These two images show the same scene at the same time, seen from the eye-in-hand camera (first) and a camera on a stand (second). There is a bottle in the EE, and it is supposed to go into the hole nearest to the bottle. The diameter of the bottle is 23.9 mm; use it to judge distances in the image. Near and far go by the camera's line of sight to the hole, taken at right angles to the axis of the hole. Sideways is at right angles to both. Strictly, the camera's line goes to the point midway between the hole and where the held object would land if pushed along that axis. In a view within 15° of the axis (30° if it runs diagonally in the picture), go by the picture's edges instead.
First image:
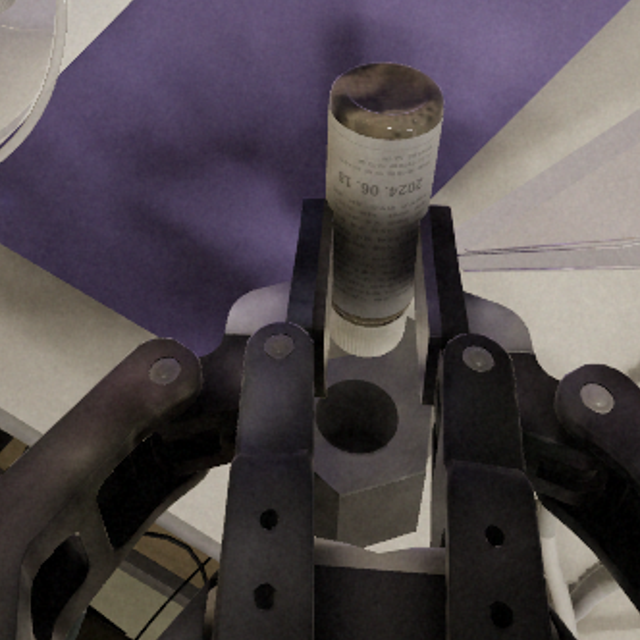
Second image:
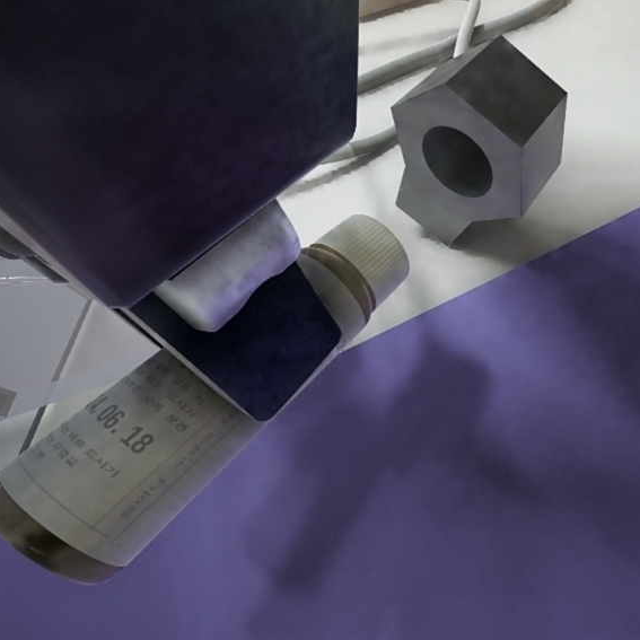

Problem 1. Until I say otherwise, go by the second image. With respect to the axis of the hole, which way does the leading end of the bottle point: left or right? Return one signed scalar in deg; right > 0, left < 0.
5
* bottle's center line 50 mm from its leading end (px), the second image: [204, 399]
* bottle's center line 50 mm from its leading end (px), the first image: [378, 188]
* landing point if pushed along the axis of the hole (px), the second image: [455, 164]
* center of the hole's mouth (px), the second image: [456, 163]
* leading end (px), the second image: [379, 247]
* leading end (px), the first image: [365, 324]
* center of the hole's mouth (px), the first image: [356, 414]
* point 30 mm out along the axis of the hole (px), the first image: [362, 343]
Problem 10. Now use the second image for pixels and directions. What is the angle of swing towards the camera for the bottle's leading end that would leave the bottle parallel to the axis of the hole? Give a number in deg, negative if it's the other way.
5
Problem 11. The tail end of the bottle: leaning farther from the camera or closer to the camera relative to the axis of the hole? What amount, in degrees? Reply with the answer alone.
closer, 5°
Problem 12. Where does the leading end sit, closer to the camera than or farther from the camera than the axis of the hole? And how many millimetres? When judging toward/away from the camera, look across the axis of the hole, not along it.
farther, 0.5 mm
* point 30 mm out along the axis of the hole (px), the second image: [395, 229]
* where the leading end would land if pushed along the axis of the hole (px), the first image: [358, 413]
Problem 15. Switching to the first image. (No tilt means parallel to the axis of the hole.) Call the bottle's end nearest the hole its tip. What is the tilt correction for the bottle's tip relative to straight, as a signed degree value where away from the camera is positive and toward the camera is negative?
-7°
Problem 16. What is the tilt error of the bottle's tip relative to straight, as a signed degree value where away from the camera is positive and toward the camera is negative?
+7°
